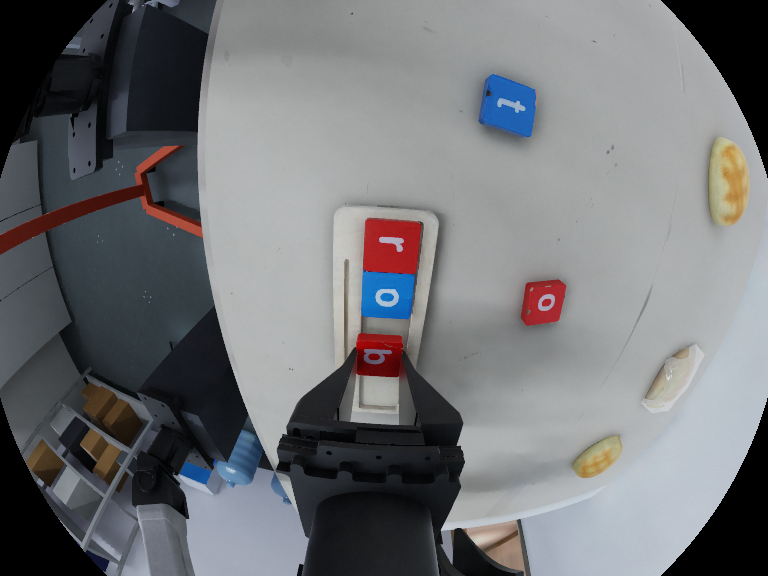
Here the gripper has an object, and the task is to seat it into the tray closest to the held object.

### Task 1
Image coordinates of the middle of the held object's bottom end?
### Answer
x=379, y=352
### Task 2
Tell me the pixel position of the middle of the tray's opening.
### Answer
x=381, y=367
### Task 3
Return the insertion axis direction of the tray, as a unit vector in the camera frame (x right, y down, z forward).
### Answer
[0.02, -0.43, 0.90]
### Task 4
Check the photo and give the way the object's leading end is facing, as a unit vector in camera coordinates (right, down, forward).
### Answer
[0.01, -0.43, 0.91]
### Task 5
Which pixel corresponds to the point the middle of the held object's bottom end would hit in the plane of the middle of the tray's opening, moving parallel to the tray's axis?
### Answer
x=379, y=350
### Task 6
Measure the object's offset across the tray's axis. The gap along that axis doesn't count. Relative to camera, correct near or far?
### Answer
Far
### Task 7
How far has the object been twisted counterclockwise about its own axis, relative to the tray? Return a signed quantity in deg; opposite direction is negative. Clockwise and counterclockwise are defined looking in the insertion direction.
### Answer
+0.6
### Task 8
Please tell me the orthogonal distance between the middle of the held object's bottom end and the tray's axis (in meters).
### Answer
0.0172 m
